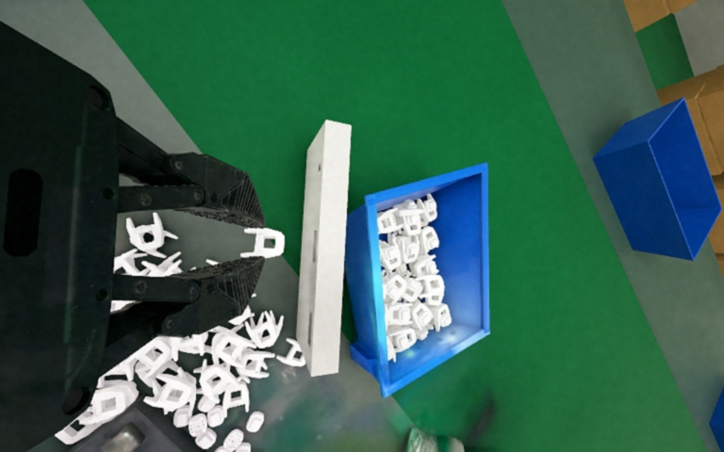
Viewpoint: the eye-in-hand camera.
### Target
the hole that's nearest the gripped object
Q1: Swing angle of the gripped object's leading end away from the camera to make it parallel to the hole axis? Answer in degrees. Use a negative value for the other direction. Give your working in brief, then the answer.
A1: If it were straight, the gripped object would be seen about 85° from end-on
It's seen about 98° from end-on
Its rear end leans 98 - 85 = 13° farther from the camera, so its leading end points closer to the camera
Answer: 13

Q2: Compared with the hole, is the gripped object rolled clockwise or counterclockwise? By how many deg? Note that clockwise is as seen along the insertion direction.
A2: Counterclockwise, 17°

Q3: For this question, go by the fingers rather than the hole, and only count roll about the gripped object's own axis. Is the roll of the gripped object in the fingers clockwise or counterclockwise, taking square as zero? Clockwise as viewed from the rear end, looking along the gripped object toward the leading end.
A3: Counterclockwise

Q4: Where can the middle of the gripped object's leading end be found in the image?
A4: (283, 243)

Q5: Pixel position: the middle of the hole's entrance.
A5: (314, 246)

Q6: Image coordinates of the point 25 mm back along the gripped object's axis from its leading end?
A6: (249, 242)

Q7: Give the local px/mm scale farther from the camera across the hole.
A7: 0.2

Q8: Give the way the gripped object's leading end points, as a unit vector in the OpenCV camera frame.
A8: [0.99, 0.05, 0.15]

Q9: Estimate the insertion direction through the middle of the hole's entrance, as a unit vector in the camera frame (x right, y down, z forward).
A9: [0.93, 0.06, 0.37]

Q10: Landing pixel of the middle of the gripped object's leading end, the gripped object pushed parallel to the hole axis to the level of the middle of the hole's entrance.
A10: (317, 245)
